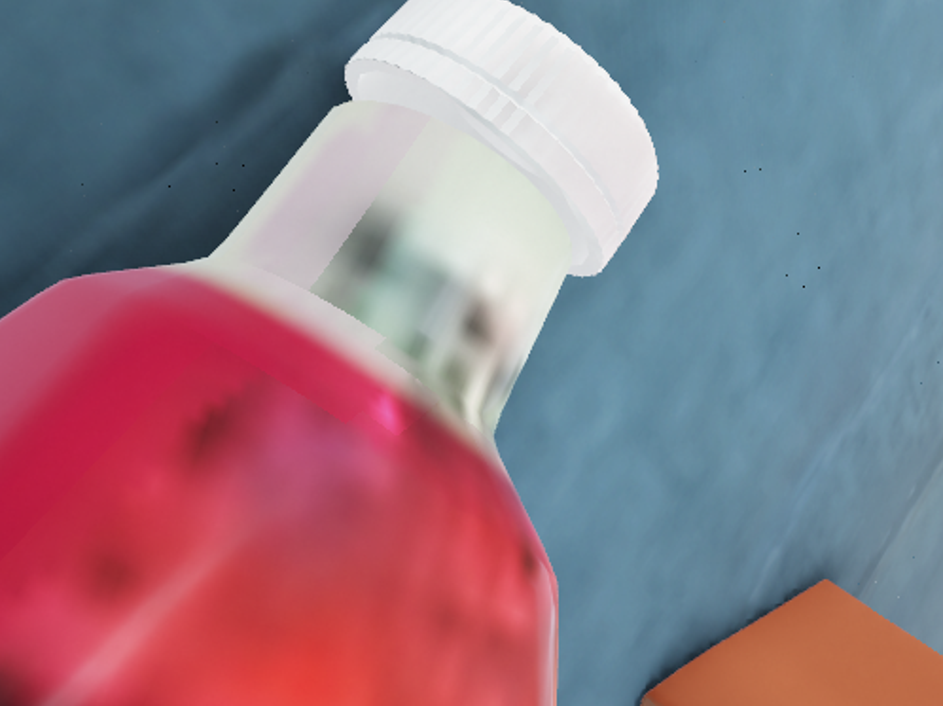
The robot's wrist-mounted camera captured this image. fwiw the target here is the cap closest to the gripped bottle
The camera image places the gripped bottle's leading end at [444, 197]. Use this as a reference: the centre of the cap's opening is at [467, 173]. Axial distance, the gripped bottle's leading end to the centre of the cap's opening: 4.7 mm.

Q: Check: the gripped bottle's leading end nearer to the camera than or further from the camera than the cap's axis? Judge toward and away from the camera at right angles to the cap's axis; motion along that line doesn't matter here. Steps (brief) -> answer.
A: Leading end at [444, 197], cap at [467, 173]
Gap along the axis ≈ 4.7 mm
Pushed straight in, it lands at [469, 168]
Its miss has a component of 5.0 px nearer to the camera
Scale that way ≈ 2.33 px/mm
Offset = 5.0 / 2.33 = 2.1 mm
=> Nearer
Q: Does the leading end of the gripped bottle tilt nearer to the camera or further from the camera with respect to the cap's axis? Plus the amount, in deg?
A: Further, 9°
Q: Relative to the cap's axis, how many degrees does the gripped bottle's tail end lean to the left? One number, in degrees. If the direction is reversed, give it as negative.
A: -7
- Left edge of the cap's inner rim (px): [357, 81]
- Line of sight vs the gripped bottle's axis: 67°
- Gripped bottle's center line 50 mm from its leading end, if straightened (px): [129, 574]
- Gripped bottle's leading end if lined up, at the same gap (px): [443, 202]
